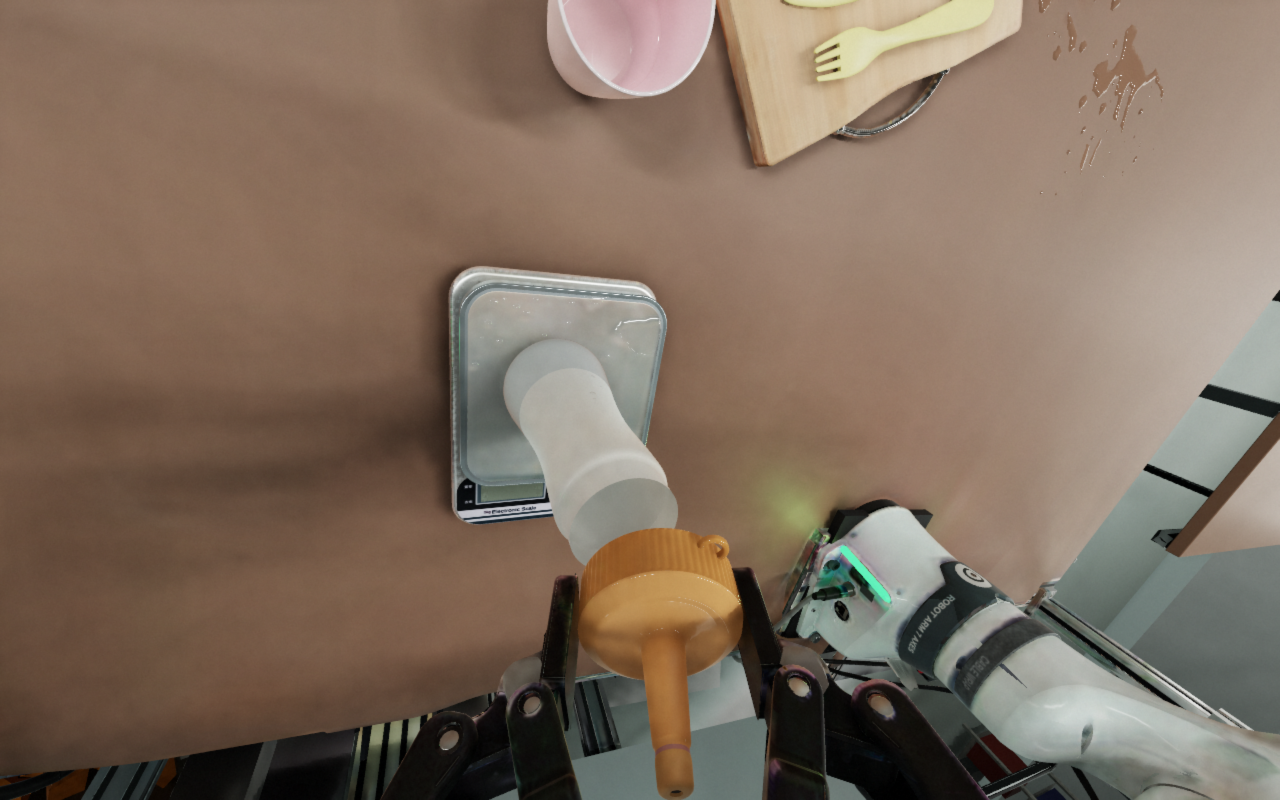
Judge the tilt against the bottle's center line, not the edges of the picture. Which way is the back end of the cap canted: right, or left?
It's canted left.

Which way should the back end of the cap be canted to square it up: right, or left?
It should be canted right.

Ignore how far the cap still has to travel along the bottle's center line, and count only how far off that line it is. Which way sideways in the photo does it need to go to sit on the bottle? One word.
left
